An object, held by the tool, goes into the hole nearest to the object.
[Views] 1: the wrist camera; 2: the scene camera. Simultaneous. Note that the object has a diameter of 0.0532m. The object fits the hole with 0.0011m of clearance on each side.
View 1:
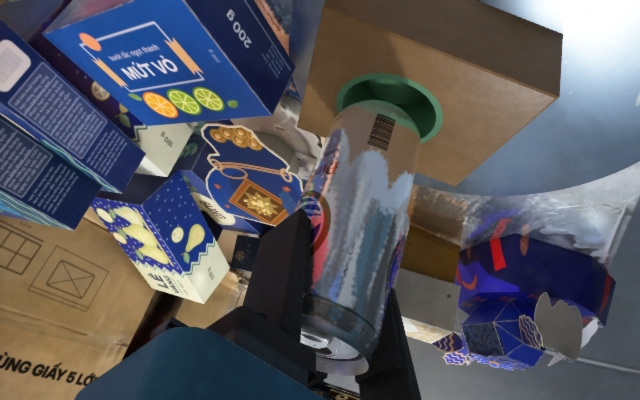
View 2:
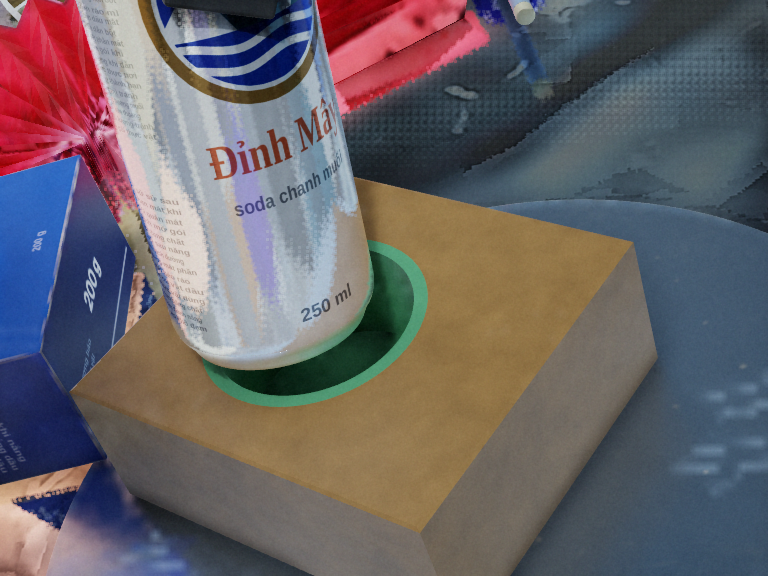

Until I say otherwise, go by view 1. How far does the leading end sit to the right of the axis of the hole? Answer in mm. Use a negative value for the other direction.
-2.9
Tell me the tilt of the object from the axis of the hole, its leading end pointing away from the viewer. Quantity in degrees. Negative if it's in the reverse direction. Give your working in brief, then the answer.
If it were straight, the object would be seen about 53° from end-on
It's seen about 41° from end-on
Its tail end leans 53 - 41 = 12° toward the viewer, so its leading end points away from the viewer
Answer: 12
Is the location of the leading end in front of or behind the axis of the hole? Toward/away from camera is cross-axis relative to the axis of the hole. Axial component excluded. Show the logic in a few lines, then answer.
View 1: leading end at (377, 131), hole at (387, 114)
View 2: leading end at (279, 320), hole at (313, 318)
Let g be the gap along the axis, d the offset away from view 1's camera, and s the offset to the right in view 1
s ≈ -2.9 mm
In view 1 it looks 11.4 mm out along the axis: 0.77 g + 0.63 d = 11.4
In view 2 it looks 2.8 mm out along the axis: 0.77 g - 0.46 d - 0.45 s = 2.8
Solving: g = 7.4 mm, d = 9.1 mm
Answer: Behind
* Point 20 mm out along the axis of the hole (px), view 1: (379, 141)
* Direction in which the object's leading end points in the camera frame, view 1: [0.29, -0.74, 0.60]
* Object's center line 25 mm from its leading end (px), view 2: (258, 237)
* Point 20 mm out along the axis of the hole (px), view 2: (290, 263)
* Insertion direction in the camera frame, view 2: [0.27, 0.72, 0.64]
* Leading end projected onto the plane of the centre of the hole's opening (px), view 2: (287, 340)
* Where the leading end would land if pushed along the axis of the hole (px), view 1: (380, 122)
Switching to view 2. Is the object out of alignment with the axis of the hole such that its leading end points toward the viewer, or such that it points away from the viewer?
Toward
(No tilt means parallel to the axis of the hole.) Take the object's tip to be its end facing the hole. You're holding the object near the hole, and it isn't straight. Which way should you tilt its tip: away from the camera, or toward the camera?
away
